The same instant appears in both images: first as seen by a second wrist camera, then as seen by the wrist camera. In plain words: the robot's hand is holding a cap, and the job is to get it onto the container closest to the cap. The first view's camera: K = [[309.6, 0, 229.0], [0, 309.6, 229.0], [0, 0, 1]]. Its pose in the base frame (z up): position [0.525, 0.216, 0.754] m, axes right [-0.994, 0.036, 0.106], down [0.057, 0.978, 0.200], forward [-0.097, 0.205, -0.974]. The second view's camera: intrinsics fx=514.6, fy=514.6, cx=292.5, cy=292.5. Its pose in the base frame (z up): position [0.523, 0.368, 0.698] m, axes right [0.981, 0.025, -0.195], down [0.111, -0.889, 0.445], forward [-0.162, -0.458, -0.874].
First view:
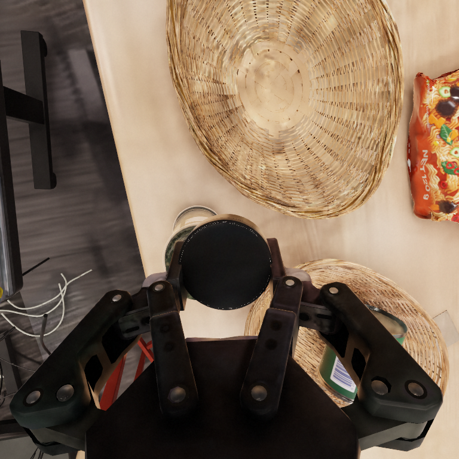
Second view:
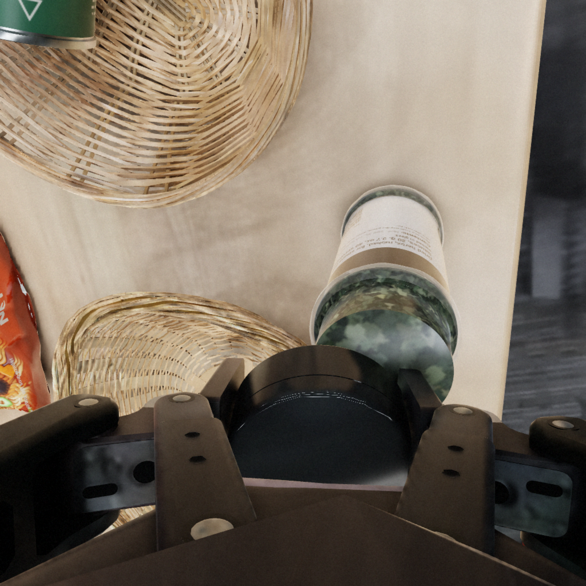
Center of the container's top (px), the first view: (199, 268)
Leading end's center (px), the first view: (226, 256)
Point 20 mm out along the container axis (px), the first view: (200, 280)
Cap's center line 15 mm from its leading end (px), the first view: (225, 264)
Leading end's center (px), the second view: (319, 416)
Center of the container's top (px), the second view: (380, 371)
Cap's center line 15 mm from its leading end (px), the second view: (319, 454)
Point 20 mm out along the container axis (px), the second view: (377, 415)
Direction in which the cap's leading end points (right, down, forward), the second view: [0.04, -0.46, 0.89]
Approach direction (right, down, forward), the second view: [0.19, -0.44, 0.87]
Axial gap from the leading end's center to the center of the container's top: 11.5 mm
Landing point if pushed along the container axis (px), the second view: (324, 392)
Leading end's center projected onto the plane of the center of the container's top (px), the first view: (225, 250)

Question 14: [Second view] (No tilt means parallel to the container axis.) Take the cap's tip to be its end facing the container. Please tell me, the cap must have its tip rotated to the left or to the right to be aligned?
To the right.

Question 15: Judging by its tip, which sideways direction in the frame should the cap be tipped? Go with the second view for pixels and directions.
Right

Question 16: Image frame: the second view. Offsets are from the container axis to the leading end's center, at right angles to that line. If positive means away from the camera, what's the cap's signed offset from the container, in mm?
+11.3 mm

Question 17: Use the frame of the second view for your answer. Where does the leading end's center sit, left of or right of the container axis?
Left

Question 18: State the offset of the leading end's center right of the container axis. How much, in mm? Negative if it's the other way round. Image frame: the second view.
-15.6

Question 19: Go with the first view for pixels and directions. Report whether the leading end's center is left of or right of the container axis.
Right

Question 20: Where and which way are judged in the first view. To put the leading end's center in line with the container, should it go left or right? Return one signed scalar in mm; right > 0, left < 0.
-17.3

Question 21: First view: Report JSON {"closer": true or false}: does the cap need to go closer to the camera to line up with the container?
{"closer": false}
